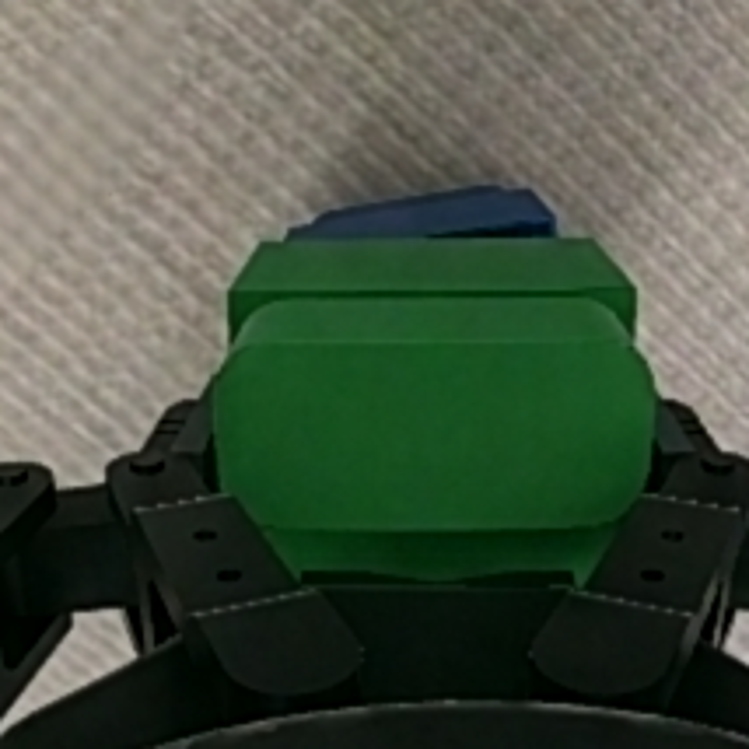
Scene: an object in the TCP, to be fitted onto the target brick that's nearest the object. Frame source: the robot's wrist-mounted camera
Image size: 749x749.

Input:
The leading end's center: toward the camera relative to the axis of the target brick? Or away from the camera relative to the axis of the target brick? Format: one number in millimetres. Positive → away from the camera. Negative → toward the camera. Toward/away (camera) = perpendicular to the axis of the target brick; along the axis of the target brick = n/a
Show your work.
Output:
Leading end at (426, 397), target brick at (435, 370)
Gap along the axis ≈ 31.9 mm
Pushed straight on, it lands at (420, 345)
Its miss has a component of 27.0 px toward the camera
Scale that way ≈ 4.2 px/mm
Offset = 27.0 / 4.2 = 6.4 mm
Answer: -6.4

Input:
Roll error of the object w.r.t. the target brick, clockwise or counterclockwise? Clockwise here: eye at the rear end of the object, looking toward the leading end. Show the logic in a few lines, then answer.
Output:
Across its leading end, its midline runs from (265, 396) to (586, 394)
Matched to the target brick, that would run from (268, 418) to (586, 371)
So it's rolled about 9° clockwise
Answer: Clockwise

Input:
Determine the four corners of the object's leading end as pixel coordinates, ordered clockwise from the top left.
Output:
(259, 239), (594, 236), (576, 535), (271, 536)

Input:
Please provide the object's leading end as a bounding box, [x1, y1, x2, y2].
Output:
[259, 236, 594, 536]

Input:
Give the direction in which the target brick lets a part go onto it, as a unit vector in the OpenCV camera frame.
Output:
[0.08, -0.19, 0.98]

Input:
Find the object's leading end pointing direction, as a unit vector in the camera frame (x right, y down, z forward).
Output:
[0.11, -0.19, 0.98]

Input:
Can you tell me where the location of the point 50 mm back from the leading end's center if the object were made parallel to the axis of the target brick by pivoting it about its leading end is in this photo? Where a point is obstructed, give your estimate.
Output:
(440, 518)

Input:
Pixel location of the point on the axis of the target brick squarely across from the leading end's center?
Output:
(443, 425)
